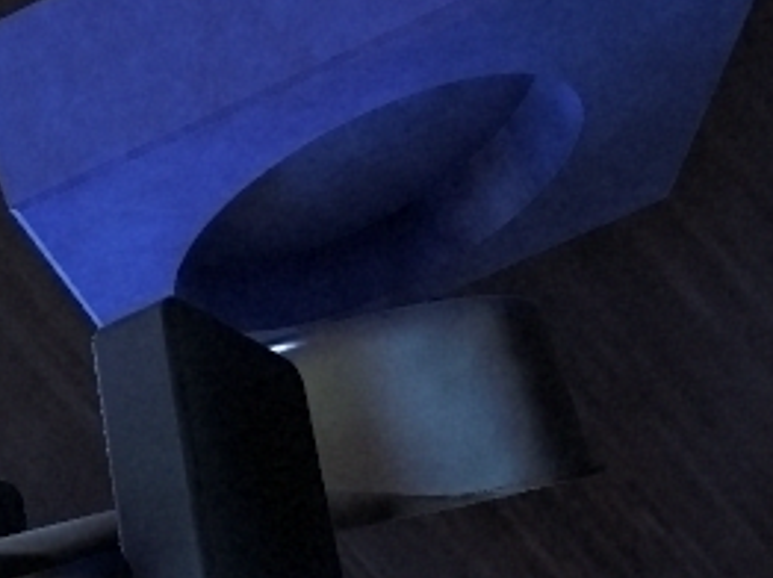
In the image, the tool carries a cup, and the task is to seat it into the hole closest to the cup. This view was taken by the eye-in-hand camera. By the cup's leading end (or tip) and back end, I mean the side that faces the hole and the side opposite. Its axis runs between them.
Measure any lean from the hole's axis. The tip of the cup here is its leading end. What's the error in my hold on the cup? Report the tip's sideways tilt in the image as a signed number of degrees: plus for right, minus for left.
12°
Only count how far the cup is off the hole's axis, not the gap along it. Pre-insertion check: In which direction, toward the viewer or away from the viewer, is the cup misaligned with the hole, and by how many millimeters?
Away from the viewer, 13.1 mm
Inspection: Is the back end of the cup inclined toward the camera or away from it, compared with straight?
The back end is inclined 10° away from the camera.
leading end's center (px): (343,346)
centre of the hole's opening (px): (375,220)
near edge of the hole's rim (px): (340,124)
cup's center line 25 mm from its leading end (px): (383,522)
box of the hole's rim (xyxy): [174, 74, 582, 332]
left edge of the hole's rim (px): (183,315)
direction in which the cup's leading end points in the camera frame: [-0.21, -0.98, 0.07]
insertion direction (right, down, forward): [-0.35, -0.89, 0.28]
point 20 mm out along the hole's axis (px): (440,354)
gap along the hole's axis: 9.3 mm
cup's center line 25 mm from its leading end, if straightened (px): (417,509)
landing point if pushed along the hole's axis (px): (317,289)
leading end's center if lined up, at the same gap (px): (405,281)
